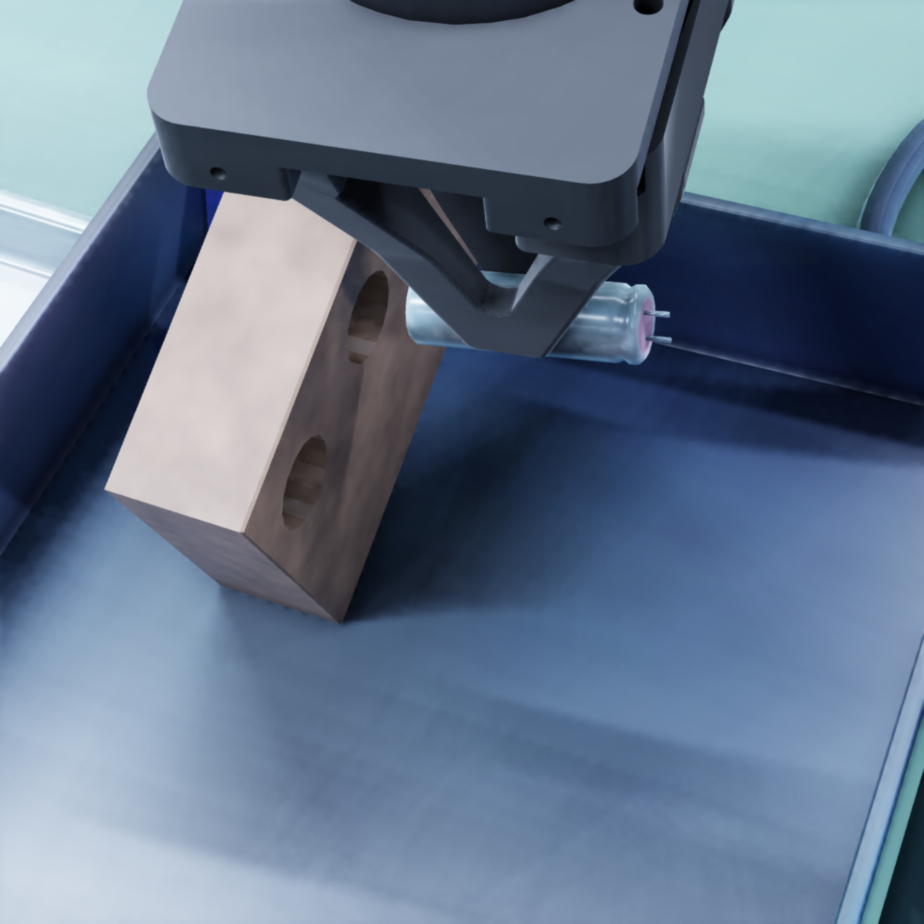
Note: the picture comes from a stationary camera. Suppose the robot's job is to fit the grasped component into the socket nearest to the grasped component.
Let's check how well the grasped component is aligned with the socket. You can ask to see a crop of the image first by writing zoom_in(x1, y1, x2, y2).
zoom_in(240, 50, 680, 490)
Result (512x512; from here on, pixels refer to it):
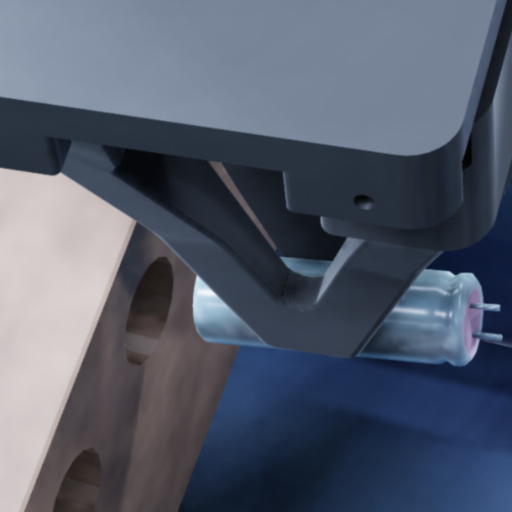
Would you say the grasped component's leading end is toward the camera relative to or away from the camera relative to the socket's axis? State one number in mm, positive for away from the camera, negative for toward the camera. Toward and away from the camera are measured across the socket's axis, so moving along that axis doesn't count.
-6.7
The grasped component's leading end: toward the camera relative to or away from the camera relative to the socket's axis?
toward
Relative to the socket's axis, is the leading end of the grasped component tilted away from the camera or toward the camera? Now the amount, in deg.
away, 0.6°
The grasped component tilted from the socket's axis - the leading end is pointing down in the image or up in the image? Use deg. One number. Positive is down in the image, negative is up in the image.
10.0
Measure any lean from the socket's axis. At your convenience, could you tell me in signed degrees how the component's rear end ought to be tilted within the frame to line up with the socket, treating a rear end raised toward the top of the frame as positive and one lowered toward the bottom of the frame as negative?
-10.0°
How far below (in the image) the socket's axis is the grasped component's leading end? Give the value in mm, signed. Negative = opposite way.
-4.6
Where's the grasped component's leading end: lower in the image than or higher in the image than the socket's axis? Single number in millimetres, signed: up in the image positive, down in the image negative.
4.6
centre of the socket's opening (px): (149, 311)
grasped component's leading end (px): (206, 296)
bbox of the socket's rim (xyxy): [124, 256, 173, 366]
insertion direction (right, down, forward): [-0.92, -0.27, 0.29]
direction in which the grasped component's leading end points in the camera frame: [-0.95, -0.10, 0.30]
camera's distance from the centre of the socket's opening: 45.5 cm
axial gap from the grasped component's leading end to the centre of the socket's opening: 10.4 mm
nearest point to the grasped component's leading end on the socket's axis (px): (212, 329)
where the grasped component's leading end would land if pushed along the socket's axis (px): (142, 278)
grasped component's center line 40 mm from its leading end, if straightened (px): (460, 367)
